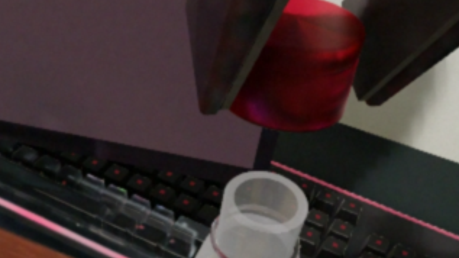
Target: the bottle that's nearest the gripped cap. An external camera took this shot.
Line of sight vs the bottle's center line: 46°
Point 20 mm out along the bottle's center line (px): (281, 146)
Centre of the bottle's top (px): (266, 200)
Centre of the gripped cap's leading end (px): (282, 96)
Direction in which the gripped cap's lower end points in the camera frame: [-0.07, 0.67, 0.74]
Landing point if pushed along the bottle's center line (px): (255, 199)
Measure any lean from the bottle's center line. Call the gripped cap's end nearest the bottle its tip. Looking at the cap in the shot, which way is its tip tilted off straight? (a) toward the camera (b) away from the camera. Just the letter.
a
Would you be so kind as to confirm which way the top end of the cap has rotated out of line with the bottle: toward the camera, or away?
Away
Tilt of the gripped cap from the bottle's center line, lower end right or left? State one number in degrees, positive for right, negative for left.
3
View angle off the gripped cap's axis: 61°
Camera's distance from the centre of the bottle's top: 14.7 cm
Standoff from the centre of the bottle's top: 35 mm
